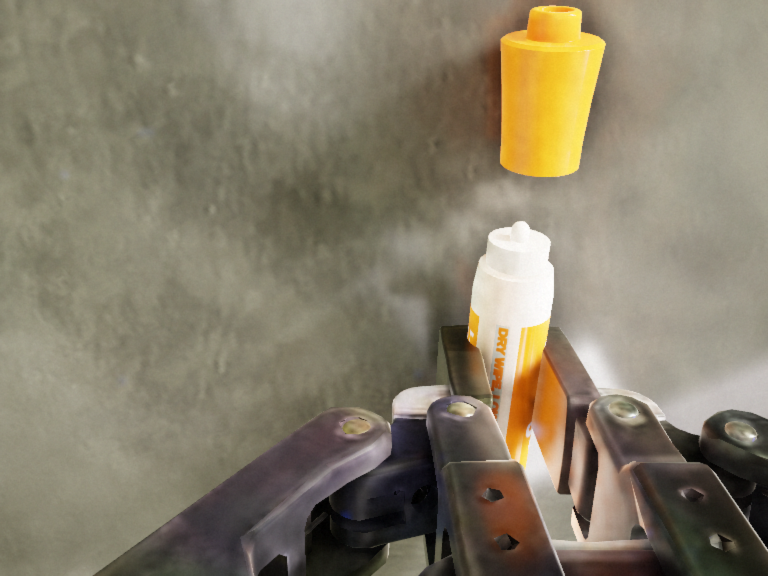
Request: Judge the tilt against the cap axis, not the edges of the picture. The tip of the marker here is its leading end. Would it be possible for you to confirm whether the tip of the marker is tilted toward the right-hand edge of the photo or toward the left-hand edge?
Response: It is tilted toward the right-hand edge.

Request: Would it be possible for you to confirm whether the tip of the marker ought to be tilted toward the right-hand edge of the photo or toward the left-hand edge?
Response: It ought to be tilted toward the left-hand edge.

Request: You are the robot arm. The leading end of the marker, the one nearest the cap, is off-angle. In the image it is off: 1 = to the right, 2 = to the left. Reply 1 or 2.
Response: 1

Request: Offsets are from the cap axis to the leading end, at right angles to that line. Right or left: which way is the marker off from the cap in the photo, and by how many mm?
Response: Left, 2.2 mm

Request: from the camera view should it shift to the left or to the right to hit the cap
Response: to the right

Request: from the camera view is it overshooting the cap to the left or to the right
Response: to the left

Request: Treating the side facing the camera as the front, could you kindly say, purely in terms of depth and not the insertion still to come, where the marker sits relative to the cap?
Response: In front of it

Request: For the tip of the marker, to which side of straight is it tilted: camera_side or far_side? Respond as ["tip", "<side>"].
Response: ["tip", "far_side"]
